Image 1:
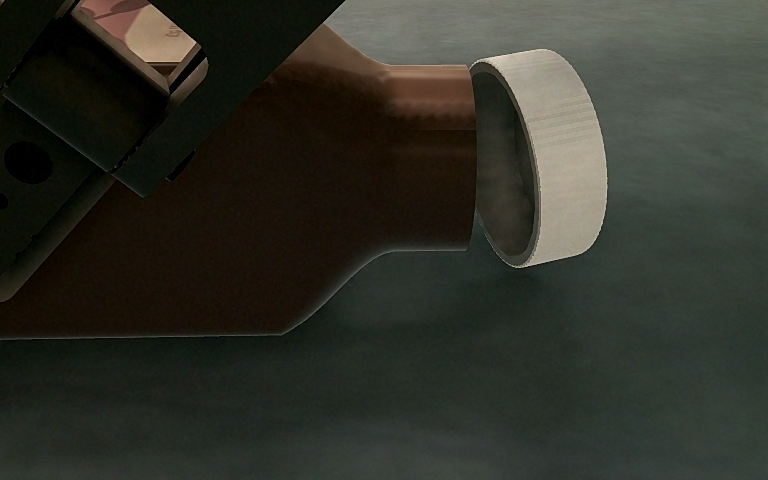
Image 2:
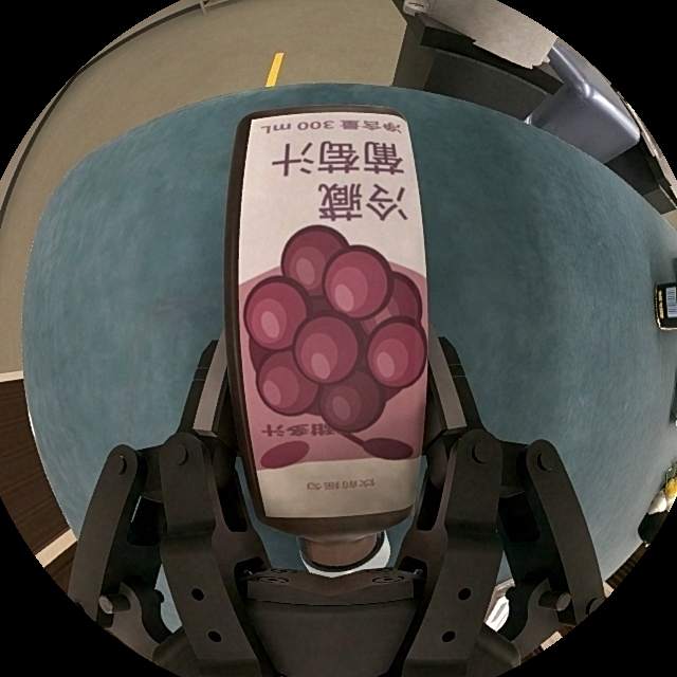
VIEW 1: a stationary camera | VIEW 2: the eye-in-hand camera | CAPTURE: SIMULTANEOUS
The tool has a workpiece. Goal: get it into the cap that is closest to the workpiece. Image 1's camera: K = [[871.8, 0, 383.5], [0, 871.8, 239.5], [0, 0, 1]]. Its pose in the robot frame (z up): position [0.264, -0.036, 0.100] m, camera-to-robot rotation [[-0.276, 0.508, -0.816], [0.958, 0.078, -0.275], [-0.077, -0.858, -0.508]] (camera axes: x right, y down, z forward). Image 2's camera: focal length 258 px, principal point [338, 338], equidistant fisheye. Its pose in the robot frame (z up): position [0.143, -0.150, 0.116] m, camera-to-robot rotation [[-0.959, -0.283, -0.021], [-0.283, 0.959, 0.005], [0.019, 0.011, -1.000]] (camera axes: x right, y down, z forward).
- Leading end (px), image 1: [463, 158]
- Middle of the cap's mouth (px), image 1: [495, 165]
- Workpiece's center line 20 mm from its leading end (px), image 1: [357, 159]
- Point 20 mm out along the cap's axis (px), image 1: [395, 185]
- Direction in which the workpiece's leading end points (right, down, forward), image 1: [1.00, -0.01, 0.04]
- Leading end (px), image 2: [336, 535]
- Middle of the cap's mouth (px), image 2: [341, 540]
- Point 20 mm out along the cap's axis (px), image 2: [329, 510]
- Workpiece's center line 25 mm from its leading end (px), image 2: [334, 496]
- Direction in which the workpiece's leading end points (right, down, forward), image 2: [0.03, 0.99, 0.10]
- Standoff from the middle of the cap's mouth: 7 mm
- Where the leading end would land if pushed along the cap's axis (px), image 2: [340, 545]
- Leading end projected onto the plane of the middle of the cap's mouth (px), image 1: [496, 152]

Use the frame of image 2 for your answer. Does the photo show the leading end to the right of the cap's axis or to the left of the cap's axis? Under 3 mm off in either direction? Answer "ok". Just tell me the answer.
ok

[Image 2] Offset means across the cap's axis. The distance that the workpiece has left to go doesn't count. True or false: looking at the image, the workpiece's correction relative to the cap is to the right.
True

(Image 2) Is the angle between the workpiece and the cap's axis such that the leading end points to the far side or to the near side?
Far side

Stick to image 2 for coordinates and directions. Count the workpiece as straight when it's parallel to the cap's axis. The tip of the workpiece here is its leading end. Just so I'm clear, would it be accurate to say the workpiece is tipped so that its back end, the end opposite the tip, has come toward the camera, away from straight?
Yes

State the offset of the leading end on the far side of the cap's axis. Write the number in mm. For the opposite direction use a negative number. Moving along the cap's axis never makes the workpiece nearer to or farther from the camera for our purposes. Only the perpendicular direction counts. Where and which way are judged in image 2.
-3

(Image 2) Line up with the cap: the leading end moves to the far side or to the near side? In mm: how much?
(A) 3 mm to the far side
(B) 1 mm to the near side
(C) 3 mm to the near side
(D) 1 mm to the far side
A

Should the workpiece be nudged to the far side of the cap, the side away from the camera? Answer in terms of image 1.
Yes

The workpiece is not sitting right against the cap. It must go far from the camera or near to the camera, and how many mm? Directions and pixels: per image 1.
Far from the camera, by 2 mm.

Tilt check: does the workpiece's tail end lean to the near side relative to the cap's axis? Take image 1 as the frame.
No

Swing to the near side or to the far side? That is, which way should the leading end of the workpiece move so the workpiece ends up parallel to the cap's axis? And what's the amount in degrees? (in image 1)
10° to the far side

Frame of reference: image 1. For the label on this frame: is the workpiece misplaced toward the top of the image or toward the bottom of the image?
Top

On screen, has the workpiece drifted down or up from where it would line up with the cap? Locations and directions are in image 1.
Up
